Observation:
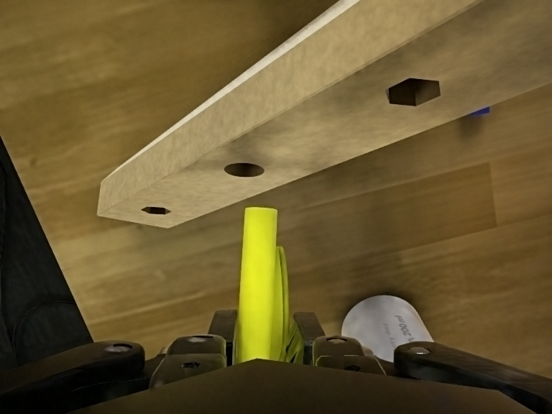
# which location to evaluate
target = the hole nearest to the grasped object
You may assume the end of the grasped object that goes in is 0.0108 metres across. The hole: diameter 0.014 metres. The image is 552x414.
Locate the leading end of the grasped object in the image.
(261, 208)

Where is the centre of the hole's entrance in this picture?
(244, 170)

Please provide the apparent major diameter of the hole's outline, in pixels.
40 px

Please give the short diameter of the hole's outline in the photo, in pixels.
14 px

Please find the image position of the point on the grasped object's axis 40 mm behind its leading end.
(255, 332)

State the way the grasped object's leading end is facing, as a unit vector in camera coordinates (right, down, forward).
[0.04, -0.99, 0.11]

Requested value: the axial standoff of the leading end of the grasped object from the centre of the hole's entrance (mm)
15.0 mm

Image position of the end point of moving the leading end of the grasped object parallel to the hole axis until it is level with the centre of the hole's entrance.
(262, 166)

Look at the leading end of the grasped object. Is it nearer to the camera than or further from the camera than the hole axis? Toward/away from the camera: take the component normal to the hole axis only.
Nearer

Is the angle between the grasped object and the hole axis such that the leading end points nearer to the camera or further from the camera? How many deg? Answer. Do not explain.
Nearer, 10.0°

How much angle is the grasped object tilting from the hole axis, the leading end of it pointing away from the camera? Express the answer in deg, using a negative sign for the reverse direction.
-10.0

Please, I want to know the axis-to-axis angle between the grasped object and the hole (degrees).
10.0°
